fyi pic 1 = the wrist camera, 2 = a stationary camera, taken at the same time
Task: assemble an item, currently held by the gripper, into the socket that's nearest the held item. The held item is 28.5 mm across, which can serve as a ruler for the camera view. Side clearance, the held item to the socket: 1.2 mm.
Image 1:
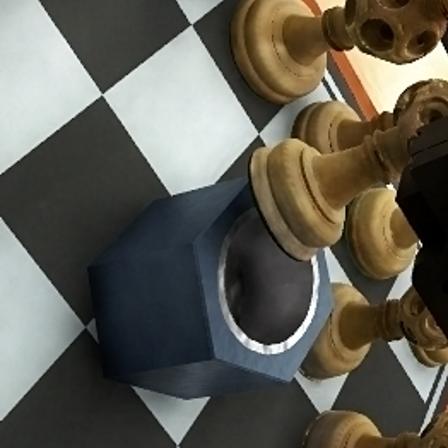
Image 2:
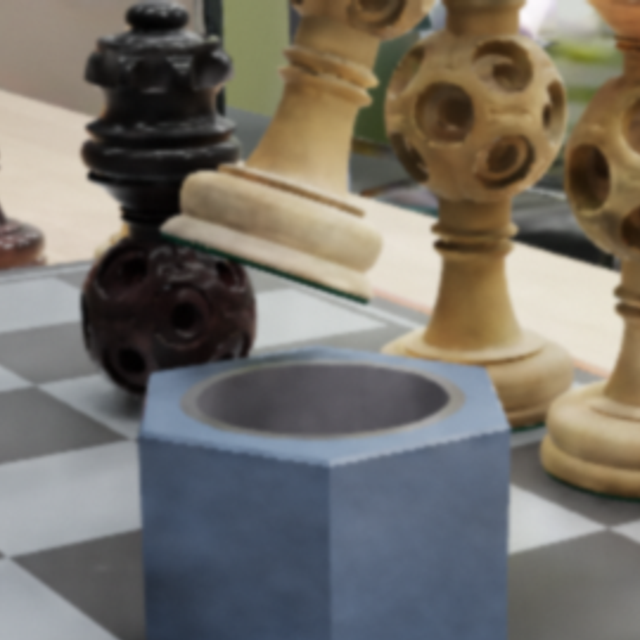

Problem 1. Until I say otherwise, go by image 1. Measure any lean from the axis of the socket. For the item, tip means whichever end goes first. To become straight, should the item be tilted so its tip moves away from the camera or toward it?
It should be tilted so its tip moves away from the camera.

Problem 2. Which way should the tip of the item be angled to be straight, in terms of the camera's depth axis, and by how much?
Away from the camera, 19°

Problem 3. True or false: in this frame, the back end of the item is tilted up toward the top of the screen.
True

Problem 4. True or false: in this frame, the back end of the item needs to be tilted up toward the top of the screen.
False

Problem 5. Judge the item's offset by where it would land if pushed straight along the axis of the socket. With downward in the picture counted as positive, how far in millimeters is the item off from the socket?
-15.8 mm

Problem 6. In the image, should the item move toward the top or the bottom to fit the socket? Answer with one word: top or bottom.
bottom

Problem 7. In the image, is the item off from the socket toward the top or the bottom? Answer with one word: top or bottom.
top

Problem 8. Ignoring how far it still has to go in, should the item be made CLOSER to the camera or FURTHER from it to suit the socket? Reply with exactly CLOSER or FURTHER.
FURTHER

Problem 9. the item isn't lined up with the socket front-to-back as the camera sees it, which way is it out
forward, toward the camera

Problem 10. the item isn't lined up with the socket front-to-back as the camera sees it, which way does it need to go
back, away from the camera
